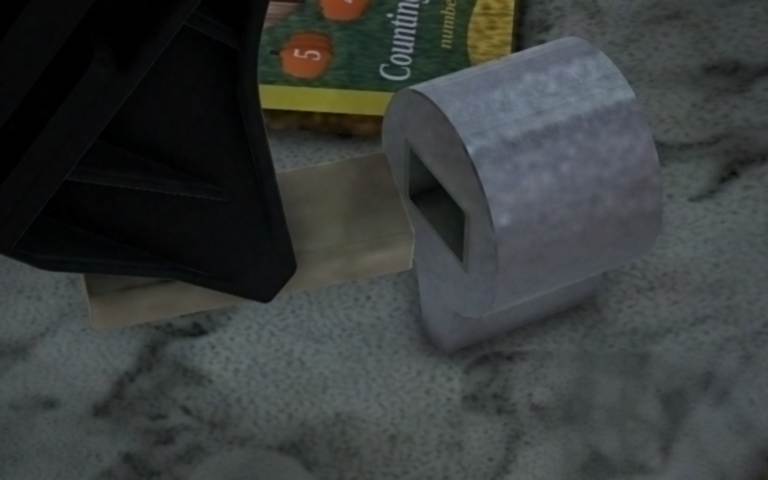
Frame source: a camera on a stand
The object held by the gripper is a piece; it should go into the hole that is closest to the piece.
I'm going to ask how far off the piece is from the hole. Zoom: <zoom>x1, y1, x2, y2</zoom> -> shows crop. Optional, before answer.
<zoom>210, 80, 470, 340</zoom>
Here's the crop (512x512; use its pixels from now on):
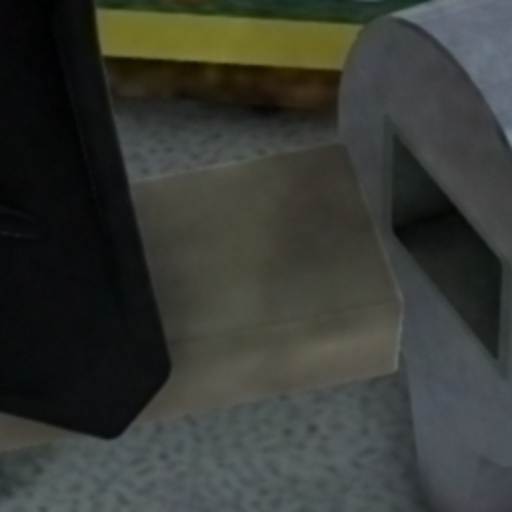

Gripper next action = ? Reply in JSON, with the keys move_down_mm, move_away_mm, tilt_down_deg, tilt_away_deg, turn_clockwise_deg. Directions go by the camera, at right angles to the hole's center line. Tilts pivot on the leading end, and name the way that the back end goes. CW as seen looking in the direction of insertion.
{"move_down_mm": 1.7, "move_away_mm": 1.1, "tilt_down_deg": 8, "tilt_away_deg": -9, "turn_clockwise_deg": -11}

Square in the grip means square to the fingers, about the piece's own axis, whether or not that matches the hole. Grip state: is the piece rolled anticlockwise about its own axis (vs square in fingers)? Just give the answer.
No
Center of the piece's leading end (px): [372, 255]
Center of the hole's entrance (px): [445, 246]
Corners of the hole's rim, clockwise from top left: [393, 130], [502, 262], [497, 363], [391, 230]
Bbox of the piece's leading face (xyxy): [340, 137, 405, 374]
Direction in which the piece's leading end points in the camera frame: [0.96, -0.19, 0.20]
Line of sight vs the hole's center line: 68°
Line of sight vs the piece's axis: 78°
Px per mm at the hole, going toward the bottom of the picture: 8.3
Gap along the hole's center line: 9.7 mm
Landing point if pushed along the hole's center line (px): [443, 231]
